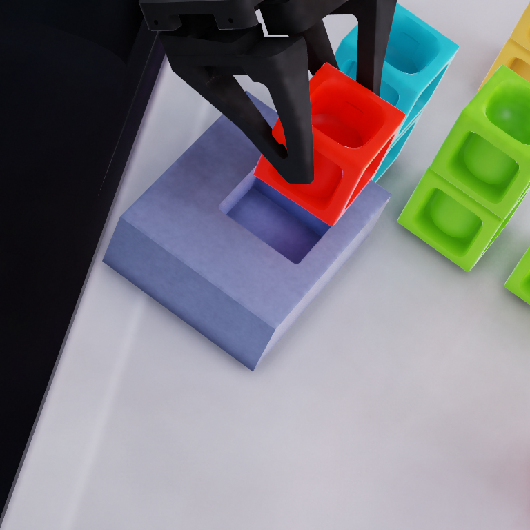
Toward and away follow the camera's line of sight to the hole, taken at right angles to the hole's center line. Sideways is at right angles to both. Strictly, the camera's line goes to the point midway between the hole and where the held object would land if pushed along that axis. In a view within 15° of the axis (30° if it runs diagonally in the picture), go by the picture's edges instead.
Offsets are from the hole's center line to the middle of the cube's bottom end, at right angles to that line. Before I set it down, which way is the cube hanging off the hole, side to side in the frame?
Right
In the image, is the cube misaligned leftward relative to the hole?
No
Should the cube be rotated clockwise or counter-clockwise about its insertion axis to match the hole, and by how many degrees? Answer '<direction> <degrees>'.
clockwise 2
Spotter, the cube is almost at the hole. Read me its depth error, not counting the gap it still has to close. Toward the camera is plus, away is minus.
-6 mm
